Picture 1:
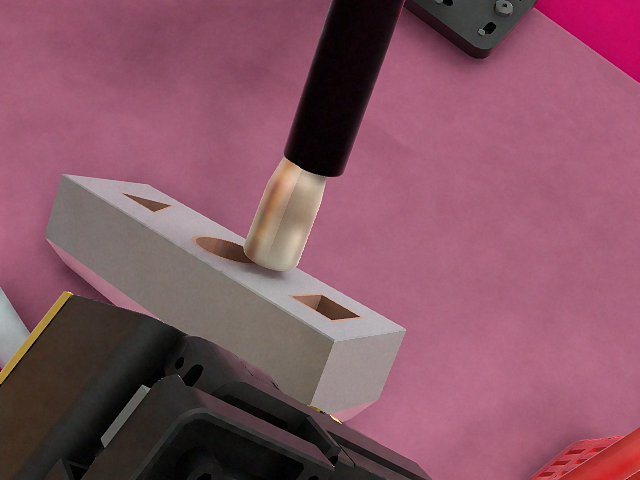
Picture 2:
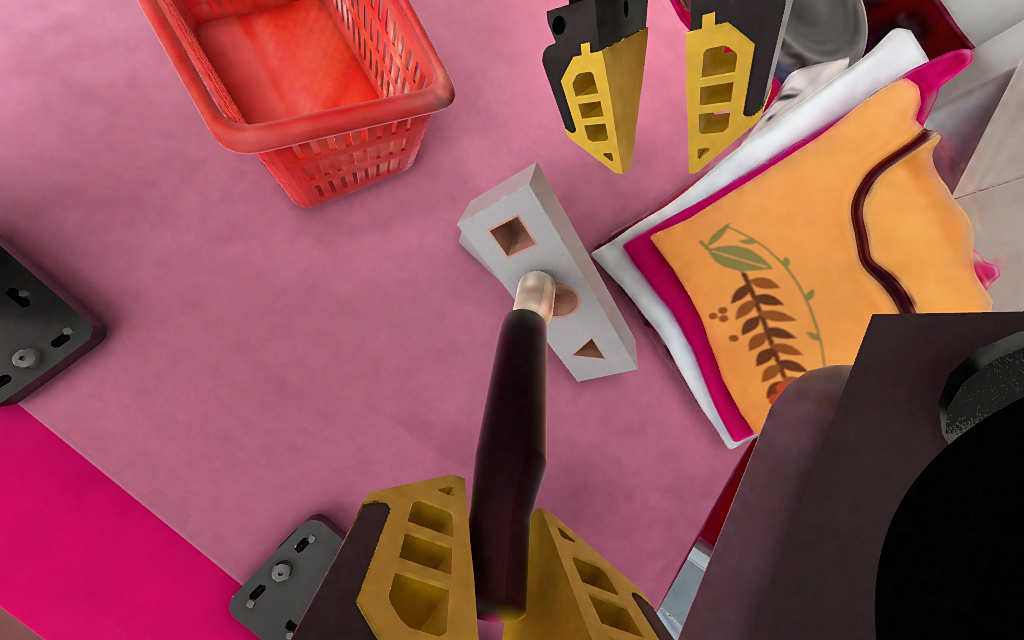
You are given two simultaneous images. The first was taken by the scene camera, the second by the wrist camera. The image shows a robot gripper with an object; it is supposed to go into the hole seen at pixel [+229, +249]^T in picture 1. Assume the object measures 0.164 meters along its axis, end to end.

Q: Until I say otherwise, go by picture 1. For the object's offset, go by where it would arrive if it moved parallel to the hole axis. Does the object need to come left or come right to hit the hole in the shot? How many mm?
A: Left, 17.0 mm
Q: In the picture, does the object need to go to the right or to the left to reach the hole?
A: It needs to go to the left.
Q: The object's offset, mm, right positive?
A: 17.0 mm
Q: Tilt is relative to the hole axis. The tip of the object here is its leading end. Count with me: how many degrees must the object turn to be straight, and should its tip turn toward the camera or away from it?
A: 13 degrees, toward the camera.
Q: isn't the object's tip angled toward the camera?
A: no
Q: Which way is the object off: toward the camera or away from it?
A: Toward the camera, 9.7 mm.
